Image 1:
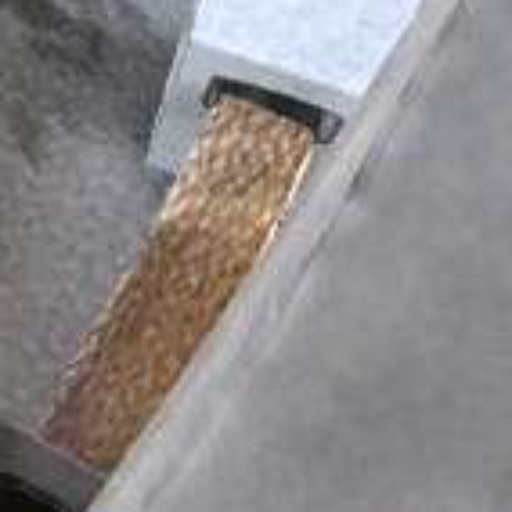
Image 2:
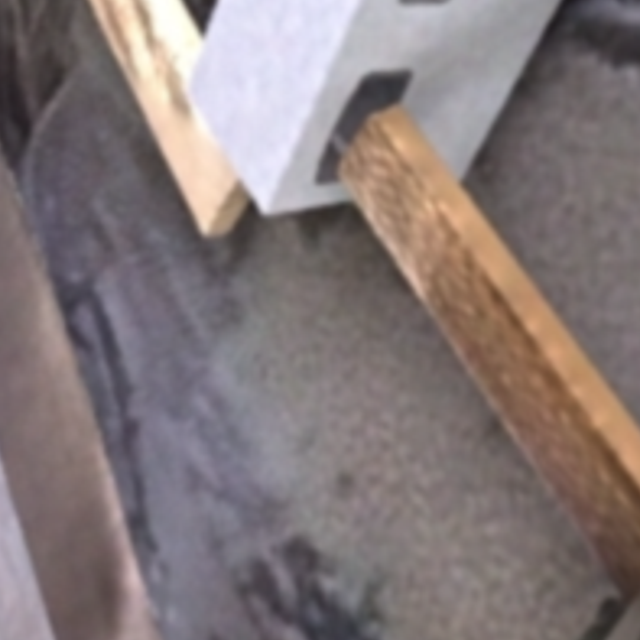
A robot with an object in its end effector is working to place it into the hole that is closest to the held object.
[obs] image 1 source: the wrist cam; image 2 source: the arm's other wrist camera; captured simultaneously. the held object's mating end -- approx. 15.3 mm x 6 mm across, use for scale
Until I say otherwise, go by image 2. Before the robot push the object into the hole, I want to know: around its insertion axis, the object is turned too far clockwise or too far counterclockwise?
Too far counterclockwise

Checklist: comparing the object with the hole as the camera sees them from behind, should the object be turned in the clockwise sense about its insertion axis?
Yes

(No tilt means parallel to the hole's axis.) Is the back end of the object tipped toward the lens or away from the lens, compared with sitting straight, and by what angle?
Away from the lens, 14°
